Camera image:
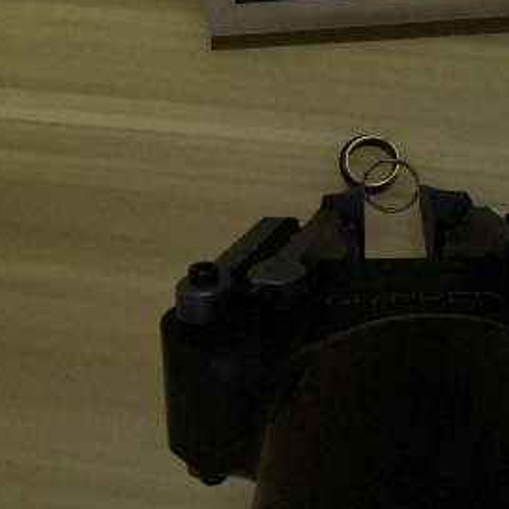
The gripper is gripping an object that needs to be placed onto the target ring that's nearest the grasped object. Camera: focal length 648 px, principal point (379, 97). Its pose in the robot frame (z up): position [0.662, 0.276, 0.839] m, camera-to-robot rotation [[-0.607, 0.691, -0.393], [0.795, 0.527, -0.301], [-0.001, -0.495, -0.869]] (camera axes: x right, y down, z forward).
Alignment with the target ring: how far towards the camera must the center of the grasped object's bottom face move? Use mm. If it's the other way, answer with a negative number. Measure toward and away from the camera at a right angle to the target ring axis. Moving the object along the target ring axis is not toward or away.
-14.0
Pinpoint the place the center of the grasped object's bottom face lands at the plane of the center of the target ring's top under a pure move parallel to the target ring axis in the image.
(390, 193)
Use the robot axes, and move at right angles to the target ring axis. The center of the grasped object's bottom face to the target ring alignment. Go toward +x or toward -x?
-x
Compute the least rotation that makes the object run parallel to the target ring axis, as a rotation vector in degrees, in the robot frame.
[-1, 3, 0]
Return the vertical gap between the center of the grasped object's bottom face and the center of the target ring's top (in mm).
7.3
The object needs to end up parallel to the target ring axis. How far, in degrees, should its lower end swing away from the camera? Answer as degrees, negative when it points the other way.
3
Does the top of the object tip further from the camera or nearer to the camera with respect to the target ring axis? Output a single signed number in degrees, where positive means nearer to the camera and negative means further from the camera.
-3
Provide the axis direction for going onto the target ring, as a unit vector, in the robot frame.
[0.00, 0.00, -1.00]
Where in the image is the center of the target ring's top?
(372, 159)
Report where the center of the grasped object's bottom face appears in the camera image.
(390, 186)
